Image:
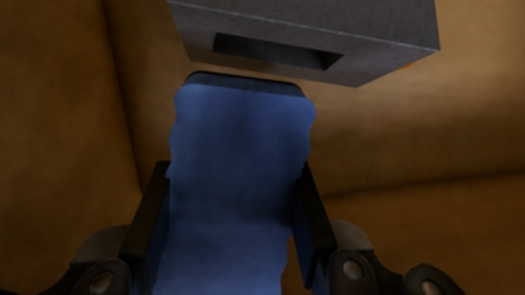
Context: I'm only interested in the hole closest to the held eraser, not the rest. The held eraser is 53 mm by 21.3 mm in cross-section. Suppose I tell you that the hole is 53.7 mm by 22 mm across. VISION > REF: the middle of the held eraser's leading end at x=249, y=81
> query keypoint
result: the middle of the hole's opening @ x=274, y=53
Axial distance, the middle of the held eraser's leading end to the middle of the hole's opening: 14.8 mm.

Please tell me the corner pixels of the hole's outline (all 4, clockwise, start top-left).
x=210, y=30, x=346, y=54, x=324, y=70, x=212, y=52
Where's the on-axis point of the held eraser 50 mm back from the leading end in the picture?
x=231, y=196
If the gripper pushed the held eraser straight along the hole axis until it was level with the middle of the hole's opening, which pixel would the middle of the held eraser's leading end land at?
x=253, y=47
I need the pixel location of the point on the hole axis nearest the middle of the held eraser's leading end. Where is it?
x=270, y=86
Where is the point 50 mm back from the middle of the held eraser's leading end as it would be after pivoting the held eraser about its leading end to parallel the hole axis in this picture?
x=228, y=227
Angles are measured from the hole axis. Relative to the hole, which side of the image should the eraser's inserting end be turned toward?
Left
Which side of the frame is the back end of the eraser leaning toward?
Left
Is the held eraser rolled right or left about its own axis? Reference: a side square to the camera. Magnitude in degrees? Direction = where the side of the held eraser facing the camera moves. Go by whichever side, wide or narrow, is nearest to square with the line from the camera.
right, 5°
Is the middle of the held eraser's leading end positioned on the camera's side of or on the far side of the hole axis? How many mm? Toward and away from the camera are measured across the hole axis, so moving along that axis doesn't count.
camera's side, 3 mm
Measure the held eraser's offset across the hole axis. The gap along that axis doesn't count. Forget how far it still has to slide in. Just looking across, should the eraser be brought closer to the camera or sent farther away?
farther away
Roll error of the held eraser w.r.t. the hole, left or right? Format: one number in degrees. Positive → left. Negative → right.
-1
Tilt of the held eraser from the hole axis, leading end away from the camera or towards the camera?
towards
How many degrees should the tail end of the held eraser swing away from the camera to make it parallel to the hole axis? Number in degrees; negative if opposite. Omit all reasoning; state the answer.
-28
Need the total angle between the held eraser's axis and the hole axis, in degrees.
28°
